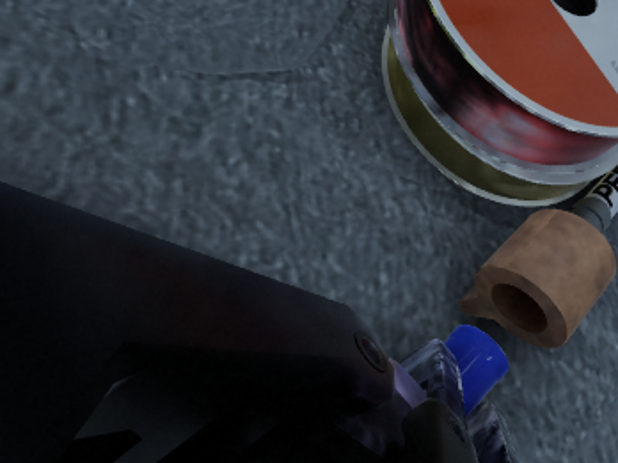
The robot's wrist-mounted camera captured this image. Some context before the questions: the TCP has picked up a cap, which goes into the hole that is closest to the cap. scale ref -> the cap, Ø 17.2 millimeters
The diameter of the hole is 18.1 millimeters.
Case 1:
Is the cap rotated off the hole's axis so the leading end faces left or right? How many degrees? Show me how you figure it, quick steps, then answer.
Leading end at [483, 347]
10 mm back along its center line: [459, 374]
If it were straight, that would be at [459, 375]
The difference has a component of 0.7 px left
At about 4.04 px/mm, that's 0.7 / 4.04 = 0.2 mm
Its rear end leans asin(0.2 / 10) = 1° that way, so its leading end points right
Answer: Right, 1°
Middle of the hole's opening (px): [518, 308]
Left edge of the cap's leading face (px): [458, 325]
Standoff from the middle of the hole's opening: 14.5 mm
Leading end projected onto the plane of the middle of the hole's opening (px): [514, 310]
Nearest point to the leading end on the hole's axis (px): [486, 346]
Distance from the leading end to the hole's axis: 1.7 mm
